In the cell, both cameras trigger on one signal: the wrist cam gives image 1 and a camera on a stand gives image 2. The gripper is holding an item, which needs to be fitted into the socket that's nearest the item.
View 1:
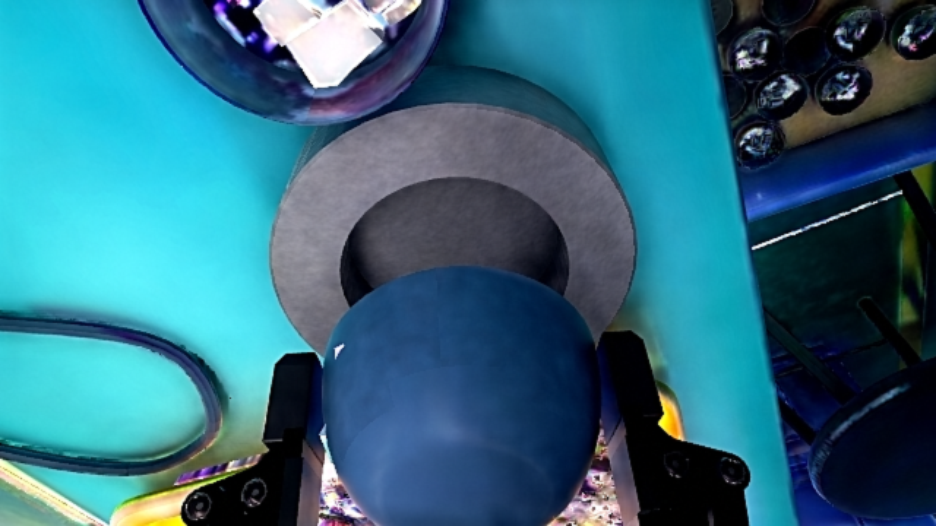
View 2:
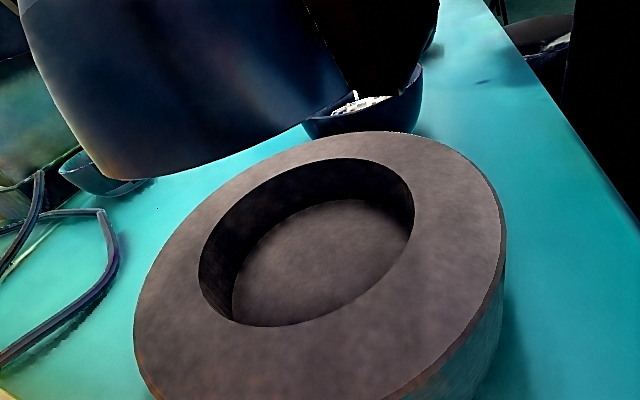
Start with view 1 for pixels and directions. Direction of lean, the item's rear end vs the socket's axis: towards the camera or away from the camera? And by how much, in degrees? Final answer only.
1° towards
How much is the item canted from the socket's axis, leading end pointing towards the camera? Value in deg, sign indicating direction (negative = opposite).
-1
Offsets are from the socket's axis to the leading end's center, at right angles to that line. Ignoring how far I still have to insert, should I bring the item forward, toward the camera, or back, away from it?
I should bring it back.
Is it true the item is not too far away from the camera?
Yes
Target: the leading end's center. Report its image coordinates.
(461, 374)
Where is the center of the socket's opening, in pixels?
(455, 278)
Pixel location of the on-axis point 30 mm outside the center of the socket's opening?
(459, 354)
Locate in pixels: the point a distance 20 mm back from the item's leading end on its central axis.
(464, 446)
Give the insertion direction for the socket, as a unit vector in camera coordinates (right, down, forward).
[-0.05, -0.59, 0.80]
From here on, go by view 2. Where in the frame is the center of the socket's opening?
(300, 221)
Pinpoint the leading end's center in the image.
(242, 96)
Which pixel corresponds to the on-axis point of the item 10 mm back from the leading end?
(220, 48)
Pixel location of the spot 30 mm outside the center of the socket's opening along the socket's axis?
(253, 129)
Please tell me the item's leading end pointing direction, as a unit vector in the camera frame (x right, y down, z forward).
[0.31, 0.76, 0.57]
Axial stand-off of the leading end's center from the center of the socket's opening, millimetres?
37 mm
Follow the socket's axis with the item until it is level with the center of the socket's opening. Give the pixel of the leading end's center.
(303, 218)
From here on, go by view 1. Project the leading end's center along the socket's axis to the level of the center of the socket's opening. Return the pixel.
(456, 274)
